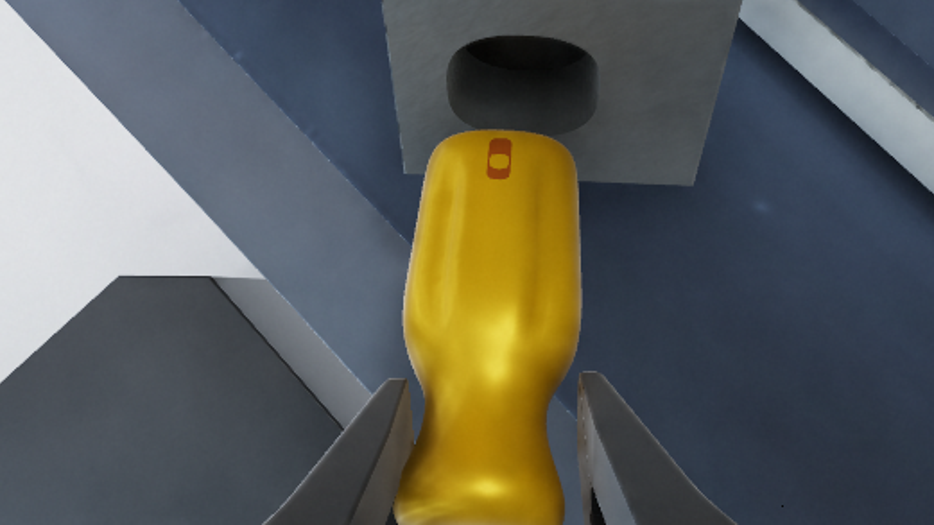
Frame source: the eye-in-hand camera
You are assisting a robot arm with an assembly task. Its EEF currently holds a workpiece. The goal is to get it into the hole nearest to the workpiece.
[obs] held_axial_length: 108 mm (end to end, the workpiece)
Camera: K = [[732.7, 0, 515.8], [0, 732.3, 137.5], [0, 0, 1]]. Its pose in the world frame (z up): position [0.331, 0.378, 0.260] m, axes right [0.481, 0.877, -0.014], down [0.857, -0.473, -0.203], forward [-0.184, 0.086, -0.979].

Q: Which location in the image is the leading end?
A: (503, 163)
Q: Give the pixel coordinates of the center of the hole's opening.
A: (523, 89)
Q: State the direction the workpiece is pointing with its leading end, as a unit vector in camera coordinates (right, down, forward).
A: [0.04, -0.73, 0.68]
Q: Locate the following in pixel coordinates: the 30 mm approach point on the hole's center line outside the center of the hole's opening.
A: (515, 213)
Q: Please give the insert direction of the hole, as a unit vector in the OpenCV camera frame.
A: [0.04, -0.69, 0.72]
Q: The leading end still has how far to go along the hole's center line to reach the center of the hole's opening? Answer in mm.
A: 10.2 mm
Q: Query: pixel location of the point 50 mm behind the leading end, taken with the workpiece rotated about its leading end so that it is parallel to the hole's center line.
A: (482, 429)
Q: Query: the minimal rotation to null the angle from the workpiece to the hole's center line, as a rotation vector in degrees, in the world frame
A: [-2, -3, 0]
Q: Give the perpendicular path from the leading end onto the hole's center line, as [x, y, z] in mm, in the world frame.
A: [-2.9, 5.3, 7.6]
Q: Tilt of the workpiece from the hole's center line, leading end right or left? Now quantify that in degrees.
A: Left, 0.3 degrees
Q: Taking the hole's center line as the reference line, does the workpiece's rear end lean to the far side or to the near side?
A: Far side
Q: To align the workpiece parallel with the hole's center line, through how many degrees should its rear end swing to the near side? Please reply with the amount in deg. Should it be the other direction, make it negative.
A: 3.3
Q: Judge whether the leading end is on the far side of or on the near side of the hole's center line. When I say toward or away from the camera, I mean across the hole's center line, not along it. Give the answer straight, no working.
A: Far side
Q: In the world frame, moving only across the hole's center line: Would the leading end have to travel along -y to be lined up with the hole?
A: No
